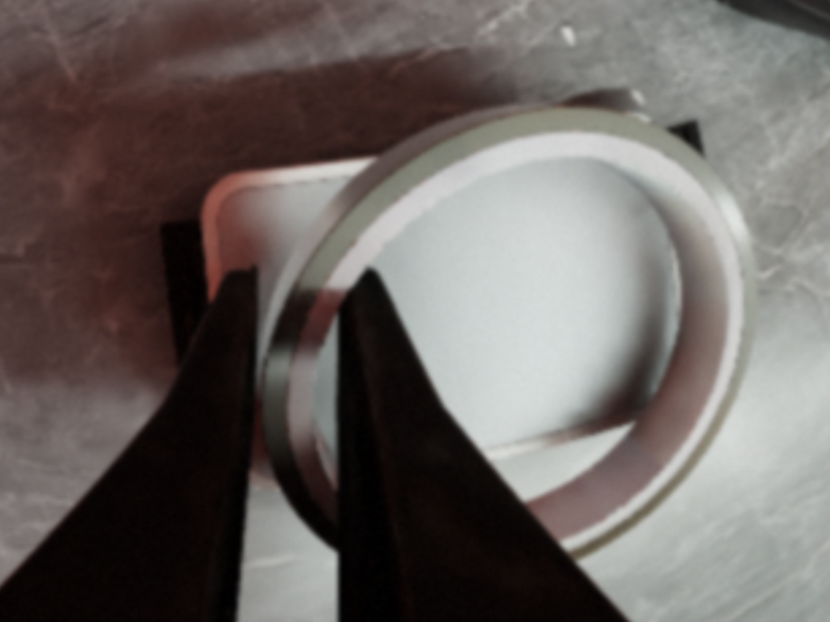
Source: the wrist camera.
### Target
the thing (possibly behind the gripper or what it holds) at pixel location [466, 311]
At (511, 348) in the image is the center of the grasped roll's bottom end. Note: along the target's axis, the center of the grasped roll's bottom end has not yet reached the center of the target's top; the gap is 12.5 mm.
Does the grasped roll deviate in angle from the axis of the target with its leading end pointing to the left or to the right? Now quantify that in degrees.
5° left

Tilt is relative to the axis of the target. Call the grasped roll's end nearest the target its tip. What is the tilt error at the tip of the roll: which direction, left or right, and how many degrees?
Left, 5°

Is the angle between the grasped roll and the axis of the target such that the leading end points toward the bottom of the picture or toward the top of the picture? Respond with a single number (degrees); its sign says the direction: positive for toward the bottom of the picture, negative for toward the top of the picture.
-11

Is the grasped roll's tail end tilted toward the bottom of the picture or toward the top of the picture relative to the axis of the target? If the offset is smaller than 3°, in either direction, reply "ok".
Down

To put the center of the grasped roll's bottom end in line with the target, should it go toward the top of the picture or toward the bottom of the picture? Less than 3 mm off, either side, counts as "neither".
Up
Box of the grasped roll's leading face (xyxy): [261, 106, 708, 540]
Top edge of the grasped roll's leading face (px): (520, 105)
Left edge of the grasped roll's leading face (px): (261, 368)
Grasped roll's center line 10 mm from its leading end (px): (531, 368)
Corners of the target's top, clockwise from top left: (194, 174), (660, 102), (697, 402), (230, 495)
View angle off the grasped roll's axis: 31°
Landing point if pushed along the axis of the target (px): (494, 337)
